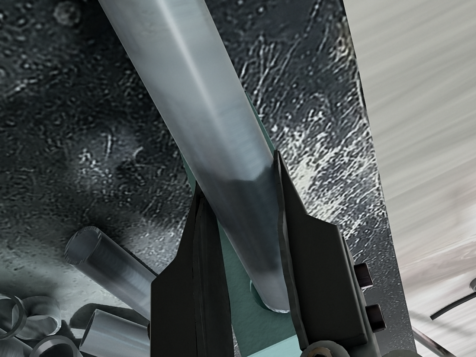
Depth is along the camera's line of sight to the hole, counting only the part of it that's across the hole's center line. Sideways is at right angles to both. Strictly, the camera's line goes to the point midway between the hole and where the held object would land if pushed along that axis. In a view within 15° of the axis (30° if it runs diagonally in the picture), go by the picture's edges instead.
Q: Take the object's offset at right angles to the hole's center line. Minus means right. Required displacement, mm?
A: 2 mm
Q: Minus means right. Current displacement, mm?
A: -2 mm
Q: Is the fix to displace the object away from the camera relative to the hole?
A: Yes
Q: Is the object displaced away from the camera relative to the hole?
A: No
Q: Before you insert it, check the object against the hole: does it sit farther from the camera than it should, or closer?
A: Closer
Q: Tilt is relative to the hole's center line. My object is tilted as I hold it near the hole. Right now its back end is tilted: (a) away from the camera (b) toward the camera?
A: a
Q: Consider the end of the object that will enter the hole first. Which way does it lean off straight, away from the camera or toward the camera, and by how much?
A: Toward the camera, 15°
